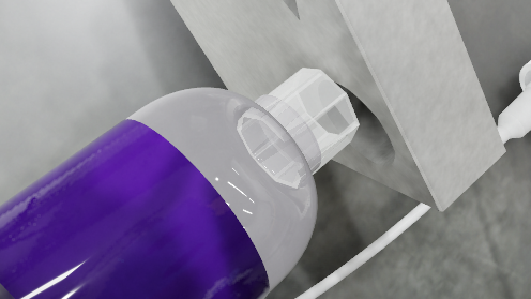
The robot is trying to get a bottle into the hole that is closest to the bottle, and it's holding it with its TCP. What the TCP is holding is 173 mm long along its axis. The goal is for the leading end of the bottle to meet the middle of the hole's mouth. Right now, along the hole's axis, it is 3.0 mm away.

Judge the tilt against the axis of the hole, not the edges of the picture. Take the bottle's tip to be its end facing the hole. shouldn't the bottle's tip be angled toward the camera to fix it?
yes
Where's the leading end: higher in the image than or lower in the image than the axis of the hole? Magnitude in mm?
8.3 mm higher
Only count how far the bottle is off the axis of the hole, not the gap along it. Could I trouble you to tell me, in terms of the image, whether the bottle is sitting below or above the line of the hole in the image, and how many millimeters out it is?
Above, 8.3 mm
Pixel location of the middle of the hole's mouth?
(355, 123)
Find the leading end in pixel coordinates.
(324, 104)
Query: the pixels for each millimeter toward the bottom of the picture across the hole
4.1
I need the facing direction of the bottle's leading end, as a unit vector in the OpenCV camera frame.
[0.70, -0.58, 0.42]
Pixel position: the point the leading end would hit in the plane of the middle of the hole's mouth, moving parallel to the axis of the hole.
(333, 97)
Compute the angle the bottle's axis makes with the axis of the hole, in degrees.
11
